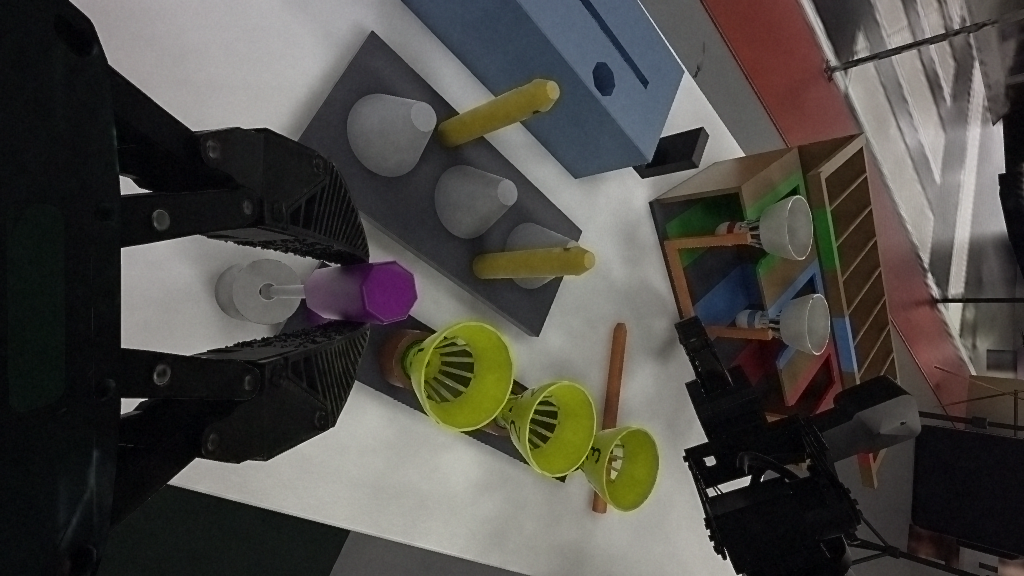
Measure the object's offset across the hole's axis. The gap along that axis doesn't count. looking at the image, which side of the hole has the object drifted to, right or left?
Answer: left
